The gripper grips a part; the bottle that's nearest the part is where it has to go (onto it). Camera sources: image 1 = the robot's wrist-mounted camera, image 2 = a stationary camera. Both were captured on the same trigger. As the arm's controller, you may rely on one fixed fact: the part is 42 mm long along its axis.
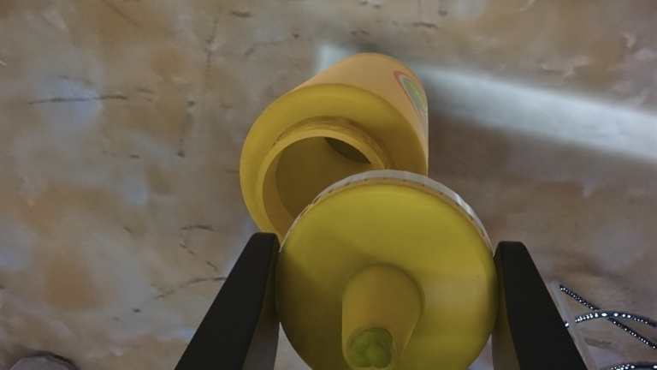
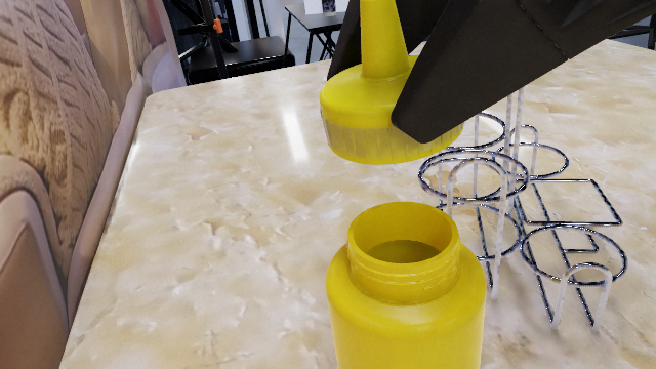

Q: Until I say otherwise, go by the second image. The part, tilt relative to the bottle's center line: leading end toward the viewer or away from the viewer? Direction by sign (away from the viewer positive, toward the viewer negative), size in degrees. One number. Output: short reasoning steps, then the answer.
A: If it were straight, the part would be seen about 66° from end-on
It's seen about 63° from end-on
Its tail end leans 66 - 63 = 3° toward the viewer, so its leading end points away from the viewer
Answer: +3
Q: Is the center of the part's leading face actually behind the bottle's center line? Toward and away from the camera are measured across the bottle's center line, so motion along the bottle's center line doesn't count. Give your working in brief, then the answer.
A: The second image: leading end at x=393, y=129, bottle at x=401, y=231
The first image: leading end at x=388, y=270, bottle at x=321, y=196
Let g be the gap along the axis, d the offset away from the second image's camera, and s the offset to the right in the second image
s ≈ -1.1 mm
In the second image it looks 28.8 mm out along the axis: 0.8 g + 0.6 d = 28.8
In the first image it looks 17.8 mm across the axis (right is positive): 1.0 d + 0.01 s = 17.8
Solving: g = 22.6 mm, d = 17.8 mm
Answer: Yes
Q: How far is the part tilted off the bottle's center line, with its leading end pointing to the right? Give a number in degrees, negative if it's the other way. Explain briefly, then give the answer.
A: Leading end at x=393, y=129
30 mm back along its center line: x=379, y=22
If it were straight, that would be at x=389, y=19
The difference has a component of 9.6 px to the left
At about 4.04 px/mm, that's 9.6 / 4.04 = 2.4 mm
Its tail end leans asin(2.4 / 30) = 5° that way, so its leading end points to the right
Answer: +5
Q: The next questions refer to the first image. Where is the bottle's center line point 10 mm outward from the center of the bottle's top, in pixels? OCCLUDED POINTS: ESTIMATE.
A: x=314, y=209
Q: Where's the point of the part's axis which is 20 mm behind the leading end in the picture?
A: x=380, y=307
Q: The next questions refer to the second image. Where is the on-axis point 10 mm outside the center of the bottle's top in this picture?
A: x=400, y=200
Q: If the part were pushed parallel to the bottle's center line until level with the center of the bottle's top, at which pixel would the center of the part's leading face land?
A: x=396, y=196
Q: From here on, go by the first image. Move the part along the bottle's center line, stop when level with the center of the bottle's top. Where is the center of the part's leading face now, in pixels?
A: x=394, y=231
